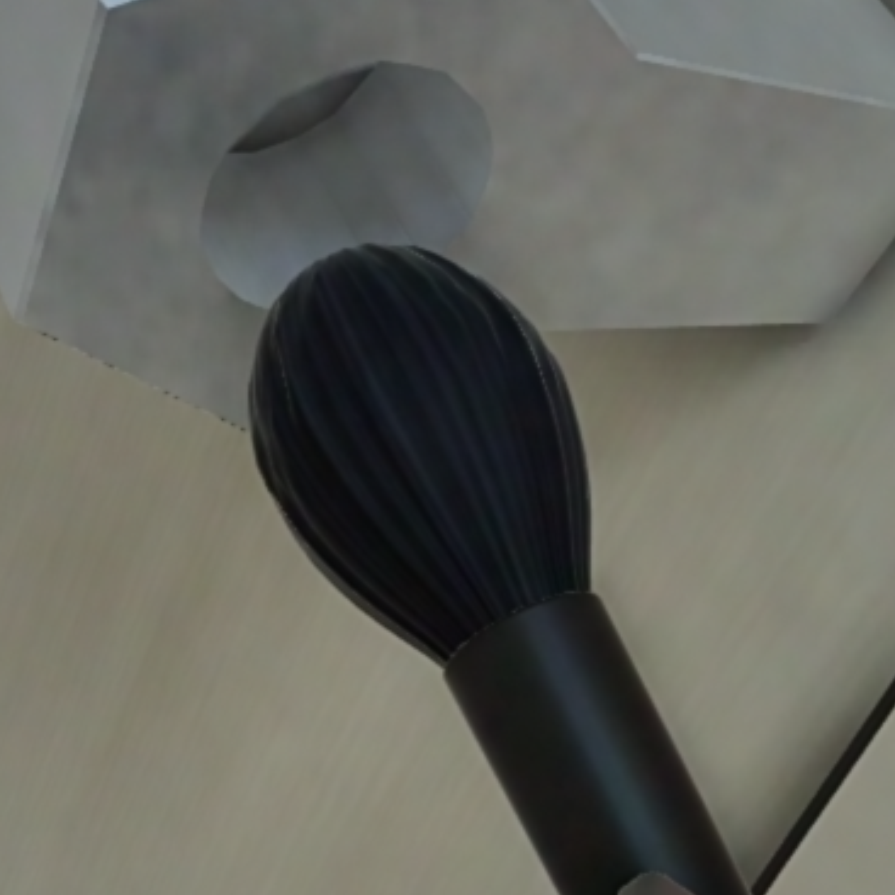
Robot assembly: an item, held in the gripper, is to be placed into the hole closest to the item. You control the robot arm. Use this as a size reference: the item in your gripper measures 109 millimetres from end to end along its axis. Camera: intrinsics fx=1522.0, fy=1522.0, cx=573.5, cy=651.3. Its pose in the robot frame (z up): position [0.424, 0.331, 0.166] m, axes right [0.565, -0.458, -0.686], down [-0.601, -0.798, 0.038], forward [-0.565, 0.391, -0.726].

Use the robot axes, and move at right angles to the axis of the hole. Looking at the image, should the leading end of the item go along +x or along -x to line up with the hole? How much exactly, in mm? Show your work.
Move right ≈ 5.0 mm, along [0.79, 0.00, -0.61]
Move farther from the camera ≈ -2.1 mm, along [-0.61, 0.00, -0.79]
x: 5.0 × 0.79 + -2.1 × -0.61 = 5.2 mm
Final answer: 5.2 mm +x
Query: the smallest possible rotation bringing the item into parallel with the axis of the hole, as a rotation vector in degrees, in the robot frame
[-4, 0, 6]
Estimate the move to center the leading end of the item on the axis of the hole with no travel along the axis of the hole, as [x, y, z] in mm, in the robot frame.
[5.3, 0.0, -1.4]
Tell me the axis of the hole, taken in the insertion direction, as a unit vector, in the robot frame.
[0.00, 1.00, 0.00]
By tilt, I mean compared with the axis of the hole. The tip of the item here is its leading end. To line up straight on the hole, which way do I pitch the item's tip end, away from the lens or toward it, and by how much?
Away from the lens, 7°
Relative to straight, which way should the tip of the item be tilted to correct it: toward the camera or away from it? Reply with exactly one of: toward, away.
away
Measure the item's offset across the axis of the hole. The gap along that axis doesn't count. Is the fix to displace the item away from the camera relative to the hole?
No
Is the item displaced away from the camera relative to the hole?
Yes
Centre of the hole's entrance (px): [352, 196]
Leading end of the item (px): [333, 277]
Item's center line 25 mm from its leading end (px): [453, 507]
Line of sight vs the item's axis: 58°
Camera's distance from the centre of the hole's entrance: 14.3 cm
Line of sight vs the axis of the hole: 49°
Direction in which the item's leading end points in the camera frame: [-0.45, -0.85, 0.28]
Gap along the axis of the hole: 4.9 mm
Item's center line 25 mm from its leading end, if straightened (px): [453, 489]
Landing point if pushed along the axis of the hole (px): [312, 238]
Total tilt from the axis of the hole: 7°
